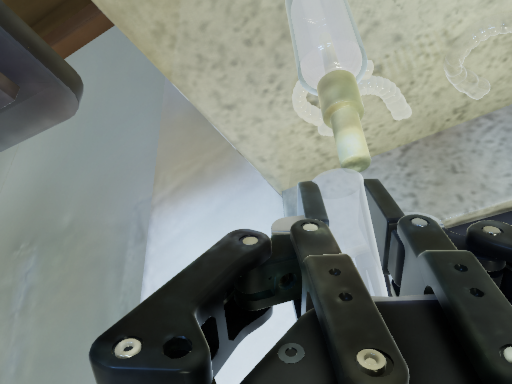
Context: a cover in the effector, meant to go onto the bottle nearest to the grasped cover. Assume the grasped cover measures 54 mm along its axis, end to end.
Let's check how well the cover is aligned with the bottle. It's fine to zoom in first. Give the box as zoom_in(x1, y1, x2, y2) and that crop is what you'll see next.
zoom_in(250, 130, 420, 300)
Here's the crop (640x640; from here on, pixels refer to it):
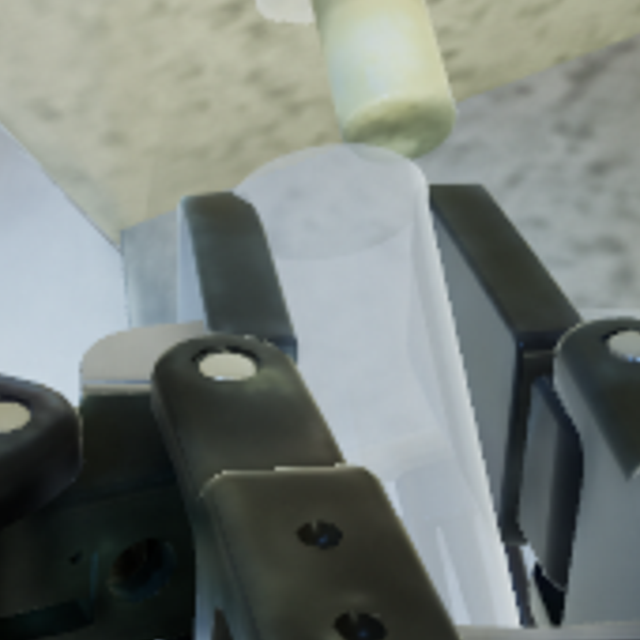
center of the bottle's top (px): (400, 133)
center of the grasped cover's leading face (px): (325, 204)
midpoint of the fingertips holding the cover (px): (326, 273)
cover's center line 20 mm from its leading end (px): (354, 366)
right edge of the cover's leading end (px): (426, 184)
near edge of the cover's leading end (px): (310, 146)
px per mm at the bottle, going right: 9.8
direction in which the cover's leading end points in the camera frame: [-0.03, -0.82, 0.58]
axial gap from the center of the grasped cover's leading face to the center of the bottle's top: 4 mm
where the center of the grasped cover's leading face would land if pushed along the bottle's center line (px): (319, 172)
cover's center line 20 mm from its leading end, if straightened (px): (358, 364)
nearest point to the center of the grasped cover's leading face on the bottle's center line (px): (408, 166)
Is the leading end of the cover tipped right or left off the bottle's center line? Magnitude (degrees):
1° right
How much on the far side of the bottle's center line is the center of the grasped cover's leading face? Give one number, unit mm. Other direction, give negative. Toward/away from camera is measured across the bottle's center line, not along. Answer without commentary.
4
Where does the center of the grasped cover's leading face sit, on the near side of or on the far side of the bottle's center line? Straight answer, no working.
far side
